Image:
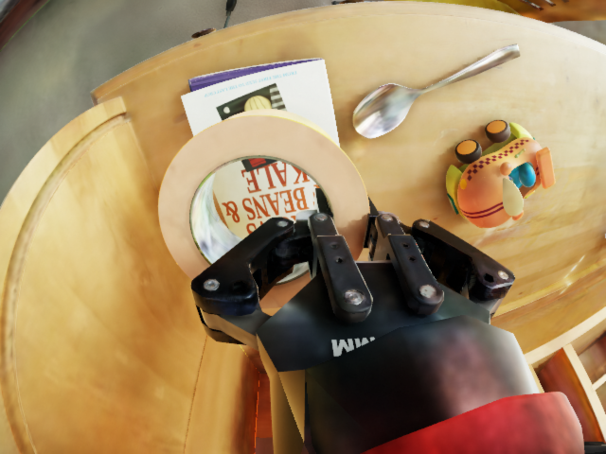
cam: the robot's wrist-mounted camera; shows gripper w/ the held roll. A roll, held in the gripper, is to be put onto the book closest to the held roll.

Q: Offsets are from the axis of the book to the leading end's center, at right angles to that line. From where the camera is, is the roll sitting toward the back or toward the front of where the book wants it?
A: front
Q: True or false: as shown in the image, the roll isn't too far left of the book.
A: False
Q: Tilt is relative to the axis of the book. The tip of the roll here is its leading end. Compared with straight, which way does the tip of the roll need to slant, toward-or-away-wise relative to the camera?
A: Toward the camera
